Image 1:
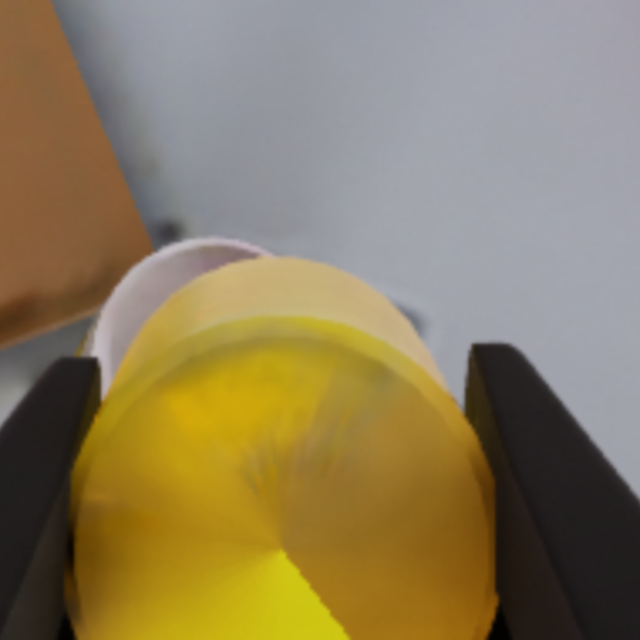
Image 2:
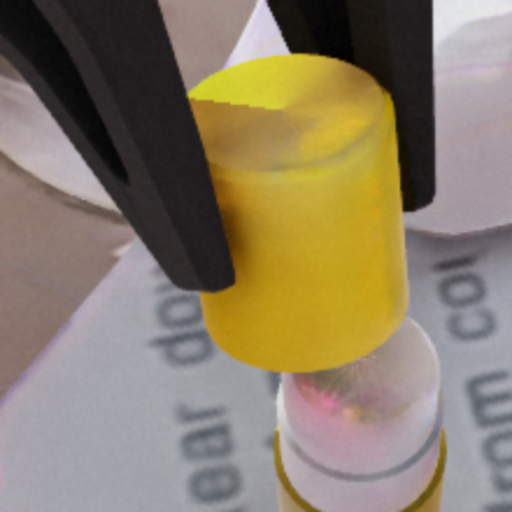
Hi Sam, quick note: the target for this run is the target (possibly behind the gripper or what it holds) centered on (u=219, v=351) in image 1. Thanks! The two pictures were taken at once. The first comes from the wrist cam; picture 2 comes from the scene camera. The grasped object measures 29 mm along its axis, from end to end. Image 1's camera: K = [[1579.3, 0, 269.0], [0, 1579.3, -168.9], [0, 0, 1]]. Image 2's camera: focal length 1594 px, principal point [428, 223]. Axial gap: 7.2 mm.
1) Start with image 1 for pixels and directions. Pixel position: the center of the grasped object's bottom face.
[277, 432]
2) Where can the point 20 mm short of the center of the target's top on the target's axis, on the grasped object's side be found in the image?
[246, 299]
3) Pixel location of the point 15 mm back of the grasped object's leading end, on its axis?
[279, 484]
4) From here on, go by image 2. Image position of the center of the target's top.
[361, 356]
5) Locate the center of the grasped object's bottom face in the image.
[306, 301]
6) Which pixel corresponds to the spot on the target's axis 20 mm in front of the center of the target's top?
[362, 279]
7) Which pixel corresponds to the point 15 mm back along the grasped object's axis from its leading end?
[293, 207]
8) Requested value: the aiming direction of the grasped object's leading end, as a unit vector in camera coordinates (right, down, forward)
[0.05, 0.78, 0.62]
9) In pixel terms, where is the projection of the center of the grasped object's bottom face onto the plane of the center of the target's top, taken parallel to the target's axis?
[307, 328]
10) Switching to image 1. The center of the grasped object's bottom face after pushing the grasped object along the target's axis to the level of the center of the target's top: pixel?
[266, 444]
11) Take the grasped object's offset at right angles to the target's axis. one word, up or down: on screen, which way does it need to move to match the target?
up
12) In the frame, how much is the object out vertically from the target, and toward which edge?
7.1 mm, toward the bottom edge
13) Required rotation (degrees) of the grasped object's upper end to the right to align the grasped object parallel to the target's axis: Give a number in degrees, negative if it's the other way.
6
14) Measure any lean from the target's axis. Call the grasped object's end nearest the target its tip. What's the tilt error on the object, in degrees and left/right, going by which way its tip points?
6° right
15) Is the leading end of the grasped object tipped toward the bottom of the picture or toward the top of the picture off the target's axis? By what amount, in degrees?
20° up
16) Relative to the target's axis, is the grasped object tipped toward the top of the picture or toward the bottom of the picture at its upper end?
Down
